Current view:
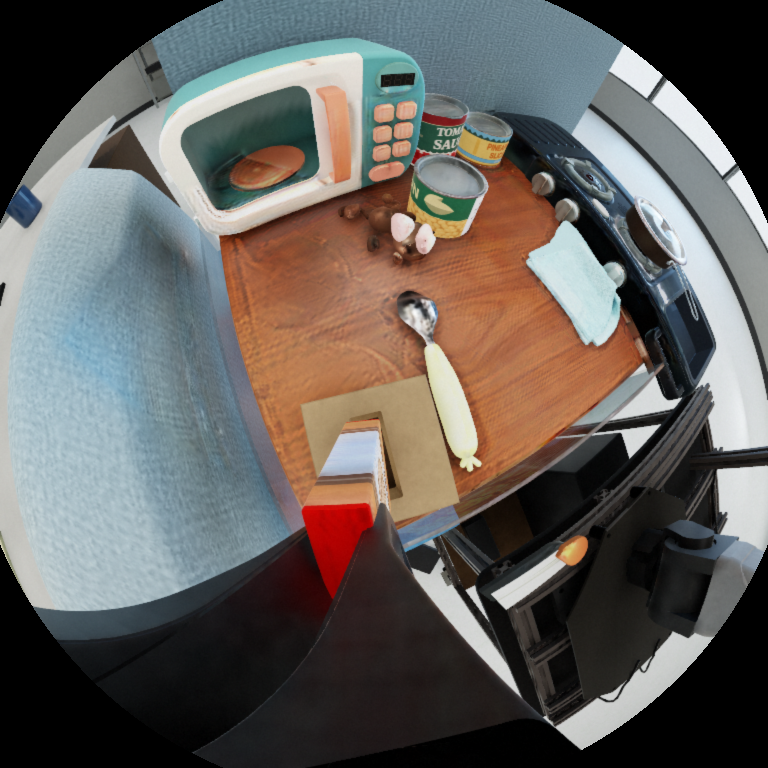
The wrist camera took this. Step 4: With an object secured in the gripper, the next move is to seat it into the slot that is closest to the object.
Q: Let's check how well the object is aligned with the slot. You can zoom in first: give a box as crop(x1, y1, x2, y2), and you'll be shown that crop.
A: crop(270, 340, 510, 580)
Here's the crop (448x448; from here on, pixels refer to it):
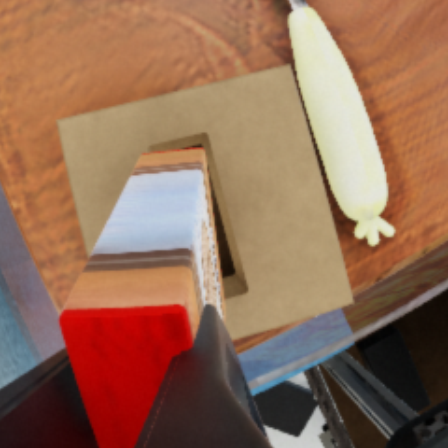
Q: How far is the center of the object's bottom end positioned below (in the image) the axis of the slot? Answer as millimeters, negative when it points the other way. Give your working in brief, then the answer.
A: Leading end at (184, 234), slot at (197, 220)
Gap along the axis ≈ 14.0 mm
Pushed straight in, it lands at (184, 231)
Its miss has a component of 10.7 px toward the bottom of the picture
Scale that way ≈ 3.38 px/mm
Offset = 10.7 / 3.38 = 3.2 mm
Answer: 3.2
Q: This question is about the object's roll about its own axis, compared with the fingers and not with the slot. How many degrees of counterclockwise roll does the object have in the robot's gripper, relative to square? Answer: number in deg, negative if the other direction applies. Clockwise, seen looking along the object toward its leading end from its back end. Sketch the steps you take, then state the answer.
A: Across its leading end, its midline runs from (154, 237) to (215, 231)
Square in the fingers, that would run from (155, 241) to (214, 227)
So it's rolled about 9° clockwise
Answer: -9
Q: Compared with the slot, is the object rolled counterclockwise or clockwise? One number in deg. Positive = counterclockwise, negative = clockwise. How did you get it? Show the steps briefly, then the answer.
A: Across its leading end, its midline runs from (154, 237) to (215, 231)
Matched to the slot, that would run from (154, 240) to (215, 228)
So it's rolled about 7° clockwise
Answer: -7
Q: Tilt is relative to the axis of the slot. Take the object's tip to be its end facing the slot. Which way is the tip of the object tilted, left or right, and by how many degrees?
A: Right, 4 degrees
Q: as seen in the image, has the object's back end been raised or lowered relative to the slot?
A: it's been lowered.
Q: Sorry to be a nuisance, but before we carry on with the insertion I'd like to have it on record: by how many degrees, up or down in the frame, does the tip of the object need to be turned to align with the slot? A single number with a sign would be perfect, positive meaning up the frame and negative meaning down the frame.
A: -21°
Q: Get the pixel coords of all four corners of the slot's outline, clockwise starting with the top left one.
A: (146, 146), (207, 131), (249, 292), (188, 308)
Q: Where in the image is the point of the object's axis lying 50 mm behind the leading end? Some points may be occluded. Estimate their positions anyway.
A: (167, 347)
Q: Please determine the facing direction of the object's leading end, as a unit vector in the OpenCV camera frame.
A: [0.02, -0.15, 0.99]
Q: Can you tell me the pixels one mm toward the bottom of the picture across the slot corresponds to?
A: 3.4
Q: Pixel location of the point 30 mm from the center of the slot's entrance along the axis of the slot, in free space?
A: (202, 226)
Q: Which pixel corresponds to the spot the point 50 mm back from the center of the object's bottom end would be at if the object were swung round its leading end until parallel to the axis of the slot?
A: (187, 256)
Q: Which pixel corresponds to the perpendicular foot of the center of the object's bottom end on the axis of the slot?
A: (199, 223)
